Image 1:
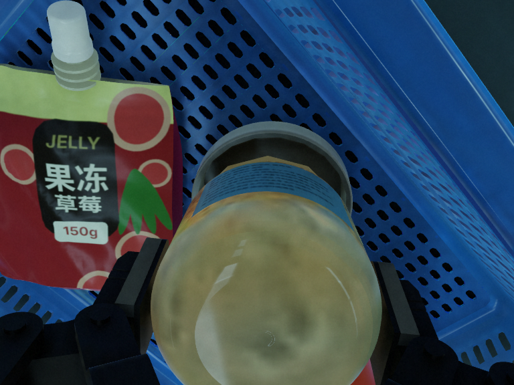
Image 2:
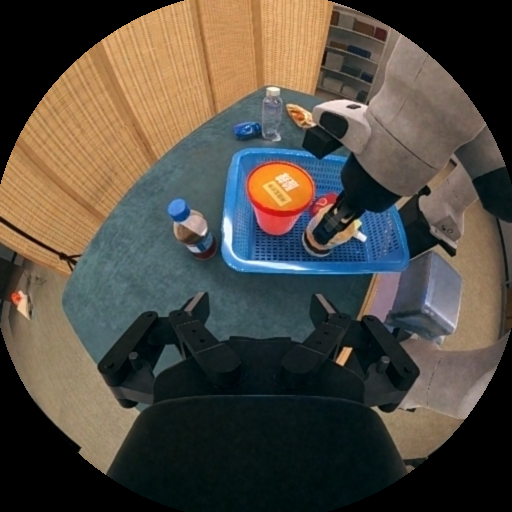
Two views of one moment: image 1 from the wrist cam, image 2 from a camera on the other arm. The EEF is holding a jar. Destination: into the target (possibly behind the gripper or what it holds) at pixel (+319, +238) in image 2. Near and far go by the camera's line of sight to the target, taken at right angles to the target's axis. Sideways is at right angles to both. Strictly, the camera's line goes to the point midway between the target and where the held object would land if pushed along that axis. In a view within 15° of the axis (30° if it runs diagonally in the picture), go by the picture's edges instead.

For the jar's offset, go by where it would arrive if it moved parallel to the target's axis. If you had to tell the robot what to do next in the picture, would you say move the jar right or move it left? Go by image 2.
I'd say move it right.
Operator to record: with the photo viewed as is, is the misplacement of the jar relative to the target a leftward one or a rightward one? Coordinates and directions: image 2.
Leftward
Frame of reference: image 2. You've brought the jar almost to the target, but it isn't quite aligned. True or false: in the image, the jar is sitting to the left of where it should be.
True
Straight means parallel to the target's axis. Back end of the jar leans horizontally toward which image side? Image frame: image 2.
Right
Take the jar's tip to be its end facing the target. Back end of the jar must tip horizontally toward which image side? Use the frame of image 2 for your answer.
Left
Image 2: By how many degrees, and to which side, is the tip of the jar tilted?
11° to the left
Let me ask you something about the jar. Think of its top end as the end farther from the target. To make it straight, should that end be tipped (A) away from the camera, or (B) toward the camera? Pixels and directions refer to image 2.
A
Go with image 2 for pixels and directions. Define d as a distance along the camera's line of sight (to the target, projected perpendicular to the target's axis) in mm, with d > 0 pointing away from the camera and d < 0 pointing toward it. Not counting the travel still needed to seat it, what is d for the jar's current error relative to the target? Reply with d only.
1.2
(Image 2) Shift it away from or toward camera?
Toward
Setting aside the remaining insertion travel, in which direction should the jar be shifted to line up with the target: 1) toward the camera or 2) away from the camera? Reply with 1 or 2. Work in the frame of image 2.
1
